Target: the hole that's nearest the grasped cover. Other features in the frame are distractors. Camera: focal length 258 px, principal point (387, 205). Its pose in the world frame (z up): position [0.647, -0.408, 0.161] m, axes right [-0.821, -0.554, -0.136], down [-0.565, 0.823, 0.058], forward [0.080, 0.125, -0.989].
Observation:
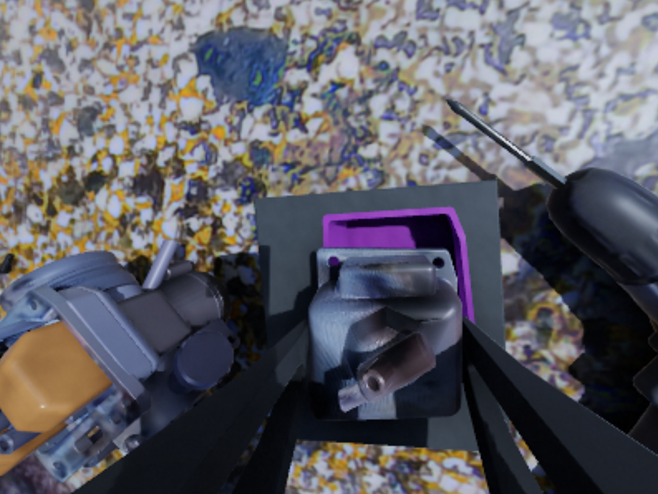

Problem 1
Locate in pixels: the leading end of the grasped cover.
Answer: (387, 325)
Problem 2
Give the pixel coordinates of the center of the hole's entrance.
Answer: (397, 294)
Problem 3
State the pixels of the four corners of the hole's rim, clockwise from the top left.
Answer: (325, 220), (463, 212), (473, 370), (338, 367)
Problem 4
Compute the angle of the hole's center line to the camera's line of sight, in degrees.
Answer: 23 degrees
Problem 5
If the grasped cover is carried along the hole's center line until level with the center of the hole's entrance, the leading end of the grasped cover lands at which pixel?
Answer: (389, 318)
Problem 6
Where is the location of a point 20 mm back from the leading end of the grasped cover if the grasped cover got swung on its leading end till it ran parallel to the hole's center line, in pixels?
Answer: (379, 355)
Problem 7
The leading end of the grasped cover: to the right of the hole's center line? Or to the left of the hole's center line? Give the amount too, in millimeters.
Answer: Left, 1 mm
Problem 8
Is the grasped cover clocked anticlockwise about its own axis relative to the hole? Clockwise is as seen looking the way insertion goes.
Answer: No
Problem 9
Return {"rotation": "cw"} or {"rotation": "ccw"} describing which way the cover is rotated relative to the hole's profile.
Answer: {"rotation": "cw"}
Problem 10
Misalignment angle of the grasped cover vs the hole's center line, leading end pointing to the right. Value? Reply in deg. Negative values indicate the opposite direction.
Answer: -8
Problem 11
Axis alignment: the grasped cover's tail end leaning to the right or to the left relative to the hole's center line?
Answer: Right
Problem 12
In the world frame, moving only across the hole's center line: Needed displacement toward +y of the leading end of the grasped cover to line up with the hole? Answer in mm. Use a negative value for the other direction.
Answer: -12
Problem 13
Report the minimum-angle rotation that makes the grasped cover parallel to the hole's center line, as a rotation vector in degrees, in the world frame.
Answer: [-5, 7, 0]
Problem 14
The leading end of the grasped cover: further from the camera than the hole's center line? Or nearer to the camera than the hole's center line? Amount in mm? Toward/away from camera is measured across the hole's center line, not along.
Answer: Further, 12 mm
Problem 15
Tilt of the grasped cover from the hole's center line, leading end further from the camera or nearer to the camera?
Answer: Further
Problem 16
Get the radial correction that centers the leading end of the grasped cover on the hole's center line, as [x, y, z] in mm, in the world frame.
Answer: [3.4, -11.6, 0.0]
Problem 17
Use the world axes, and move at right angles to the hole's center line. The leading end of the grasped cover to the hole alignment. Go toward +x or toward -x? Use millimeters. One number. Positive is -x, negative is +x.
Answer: -3
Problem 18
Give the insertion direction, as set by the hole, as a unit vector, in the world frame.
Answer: [0.00, 0.00, -1.00]
